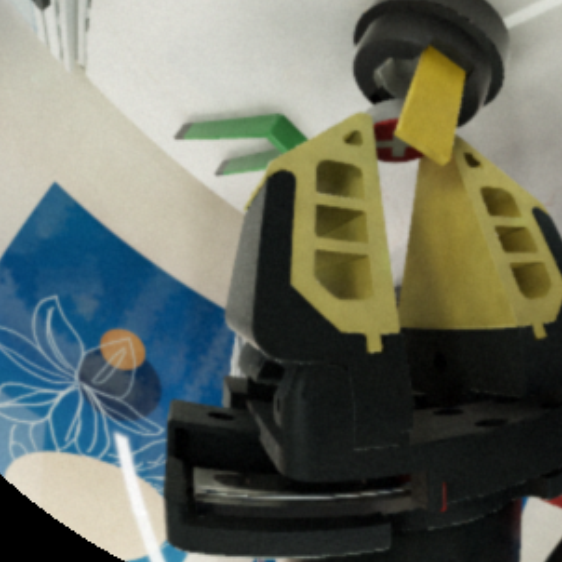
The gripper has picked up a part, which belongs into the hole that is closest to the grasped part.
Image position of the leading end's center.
(397, 121)

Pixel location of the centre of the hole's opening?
(410, 92)

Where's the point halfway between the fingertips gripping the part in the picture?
(400, 125)

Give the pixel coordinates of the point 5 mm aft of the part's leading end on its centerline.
(398, 135)

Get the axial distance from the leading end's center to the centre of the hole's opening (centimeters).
1.14 cm

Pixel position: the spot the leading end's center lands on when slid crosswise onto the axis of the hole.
(396, 120)

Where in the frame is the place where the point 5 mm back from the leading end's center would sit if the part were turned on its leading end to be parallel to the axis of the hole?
(391, 134)

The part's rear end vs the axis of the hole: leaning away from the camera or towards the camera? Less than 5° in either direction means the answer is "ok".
Towards

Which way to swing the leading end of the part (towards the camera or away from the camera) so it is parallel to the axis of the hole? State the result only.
Towards

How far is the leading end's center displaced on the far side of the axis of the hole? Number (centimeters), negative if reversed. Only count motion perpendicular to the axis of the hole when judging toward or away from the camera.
+0.04

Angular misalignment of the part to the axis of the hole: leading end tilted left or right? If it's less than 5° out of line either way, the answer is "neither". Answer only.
Left

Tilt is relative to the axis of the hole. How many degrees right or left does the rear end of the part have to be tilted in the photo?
23.6° left.
